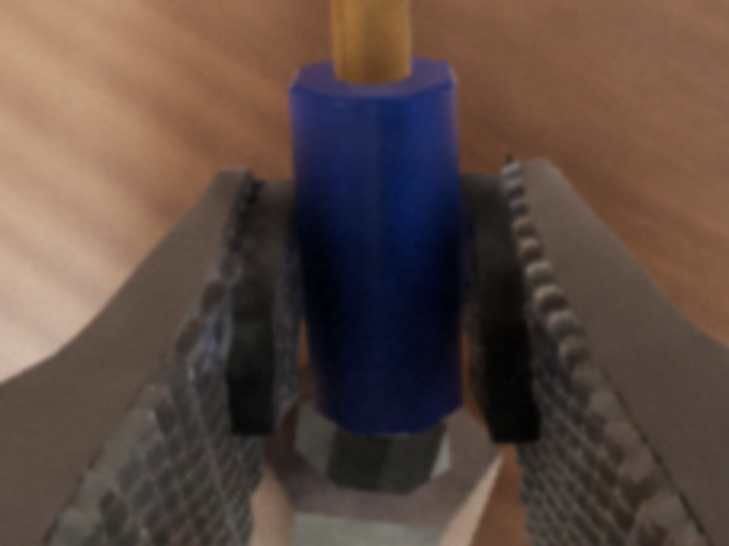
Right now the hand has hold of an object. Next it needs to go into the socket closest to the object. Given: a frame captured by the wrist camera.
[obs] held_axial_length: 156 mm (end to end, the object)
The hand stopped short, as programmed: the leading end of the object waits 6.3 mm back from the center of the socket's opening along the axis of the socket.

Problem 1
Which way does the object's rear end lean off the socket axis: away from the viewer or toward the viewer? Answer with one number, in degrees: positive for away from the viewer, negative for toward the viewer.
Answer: 6
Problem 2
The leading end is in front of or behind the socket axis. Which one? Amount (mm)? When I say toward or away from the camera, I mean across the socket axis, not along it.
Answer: behind, 0.3 mm
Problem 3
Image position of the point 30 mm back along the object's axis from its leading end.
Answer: [375, 134]
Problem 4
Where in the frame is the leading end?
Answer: [387, 397]
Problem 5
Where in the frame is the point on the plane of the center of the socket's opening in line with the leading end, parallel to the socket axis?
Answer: [377, 436]
